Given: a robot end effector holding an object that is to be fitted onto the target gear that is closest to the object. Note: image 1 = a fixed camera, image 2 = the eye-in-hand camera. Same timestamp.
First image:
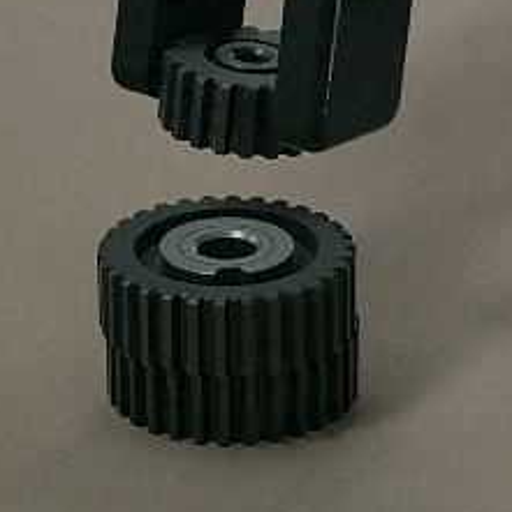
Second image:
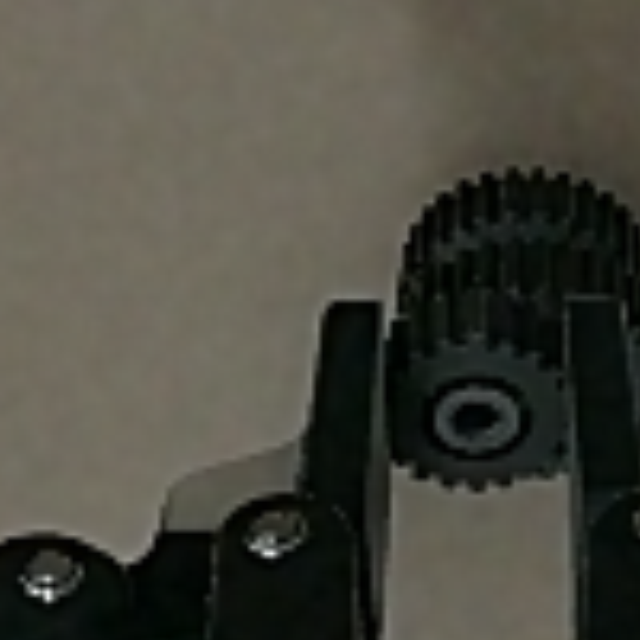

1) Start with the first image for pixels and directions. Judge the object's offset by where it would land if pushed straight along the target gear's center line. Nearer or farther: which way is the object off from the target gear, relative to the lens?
Farther

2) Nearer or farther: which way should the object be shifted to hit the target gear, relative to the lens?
Nearer

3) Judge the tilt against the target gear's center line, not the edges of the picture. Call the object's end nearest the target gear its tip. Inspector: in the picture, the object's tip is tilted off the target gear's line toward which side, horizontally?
Left

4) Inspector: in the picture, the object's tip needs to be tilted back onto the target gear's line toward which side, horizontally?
Right

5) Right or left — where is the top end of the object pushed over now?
It is pushed over to the right.

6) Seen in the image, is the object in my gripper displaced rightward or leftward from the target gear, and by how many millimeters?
Rightward, 2 mm

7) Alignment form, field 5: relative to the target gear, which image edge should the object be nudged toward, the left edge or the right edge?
Left edge
